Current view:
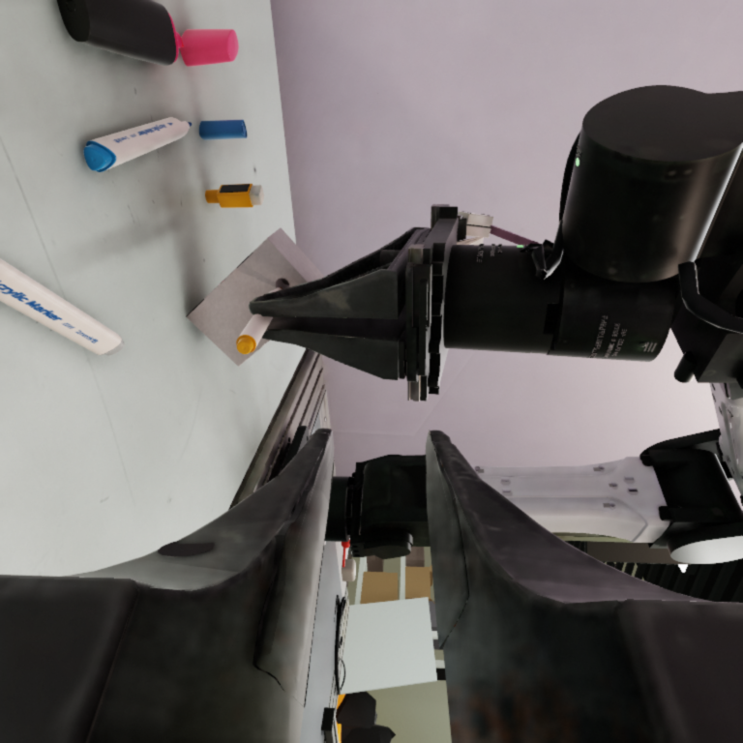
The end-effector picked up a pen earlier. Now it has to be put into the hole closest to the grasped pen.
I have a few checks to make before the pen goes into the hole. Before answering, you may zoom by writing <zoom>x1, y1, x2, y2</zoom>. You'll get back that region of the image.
<zoom>230, 230, 330, 330</zoom>
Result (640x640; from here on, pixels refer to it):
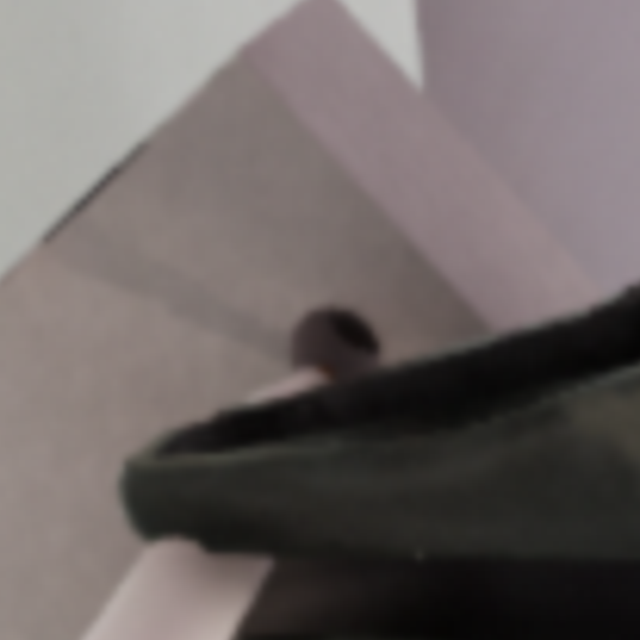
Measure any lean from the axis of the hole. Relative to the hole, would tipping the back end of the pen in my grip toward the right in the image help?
No
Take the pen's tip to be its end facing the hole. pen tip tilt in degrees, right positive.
-3
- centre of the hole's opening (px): (335, 353)
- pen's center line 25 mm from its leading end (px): (270, 459)
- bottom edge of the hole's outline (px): (339, 397)
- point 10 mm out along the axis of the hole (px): (309, 385)
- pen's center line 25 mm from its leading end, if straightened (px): (254, 459)
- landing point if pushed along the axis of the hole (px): (325, 372)
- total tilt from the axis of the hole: 3 degrees
